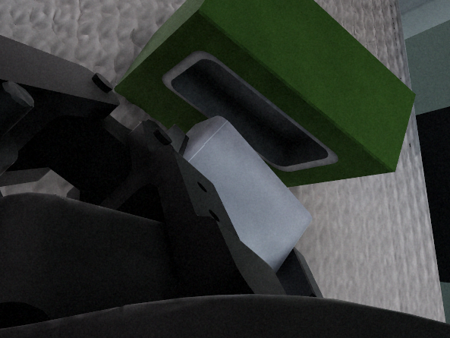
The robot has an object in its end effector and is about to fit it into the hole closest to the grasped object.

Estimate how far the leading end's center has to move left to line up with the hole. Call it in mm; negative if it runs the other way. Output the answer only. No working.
8.8
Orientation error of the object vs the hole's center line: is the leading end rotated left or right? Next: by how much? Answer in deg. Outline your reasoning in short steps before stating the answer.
Leading end at (251, 171)
10 mm back along its center line: (233, 192)
If it were straight, that would be at (239, 196)
The difference has a component of 6.9 px left
At about 2.93 px/mm, that's 6.9 / 2.93 = 2.4 mm
Its back end leans asin(2.4 / 10) = 14° that way, so its leading end points right
Final answer: Right, 14°
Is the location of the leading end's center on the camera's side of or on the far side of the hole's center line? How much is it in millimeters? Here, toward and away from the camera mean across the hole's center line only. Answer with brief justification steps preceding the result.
Leading end at (251, 171), hole at (247, 119)
Gap along the axis ≈ 9.1 mm
Pushed straight in, it lands at (260, 150)
Its miss has a component of 22.2 px away from the camera
Scale that way ≈ 1.27 px/mm
Offset = 22.2 / 1.27 = 17.5 mm
Final answer: Far side, 17.5 mm
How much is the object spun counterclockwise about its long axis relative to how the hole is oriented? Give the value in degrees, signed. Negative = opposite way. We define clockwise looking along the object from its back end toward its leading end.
1
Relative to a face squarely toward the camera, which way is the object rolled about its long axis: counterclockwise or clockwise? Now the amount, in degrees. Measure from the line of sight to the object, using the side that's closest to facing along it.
Clockwise, 20°
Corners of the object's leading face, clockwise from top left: (191, 125), (222, 113), (317, 221), (274, 219)
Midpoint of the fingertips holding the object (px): (216, 213)
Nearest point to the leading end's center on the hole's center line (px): (236, 141)
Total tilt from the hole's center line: 14°
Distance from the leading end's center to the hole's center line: 19.5 mm
